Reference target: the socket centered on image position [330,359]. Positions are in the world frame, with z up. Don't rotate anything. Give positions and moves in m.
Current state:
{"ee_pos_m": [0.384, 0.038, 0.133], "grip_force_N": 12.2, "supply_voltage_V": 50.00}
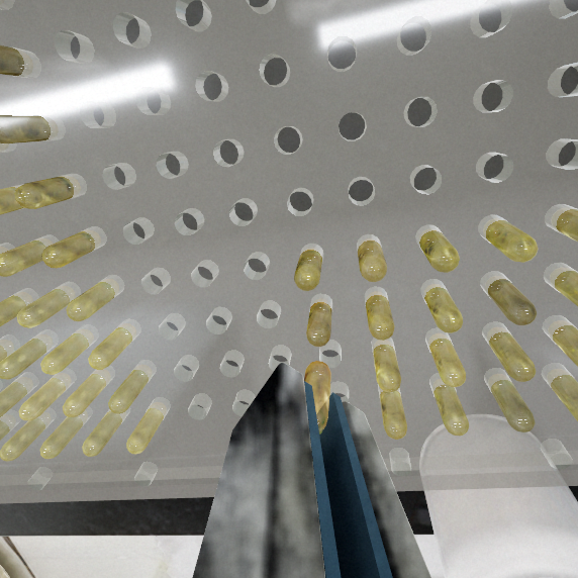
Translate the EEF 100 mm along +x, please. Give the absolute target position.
[0.484, 0.038, 0.133]

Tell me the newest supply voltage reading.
50.00 V

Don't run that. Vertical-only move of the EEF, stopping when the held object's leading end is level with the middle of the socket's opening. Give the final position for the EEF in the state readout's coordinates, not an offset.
[0.384, 0.038, 0.116]
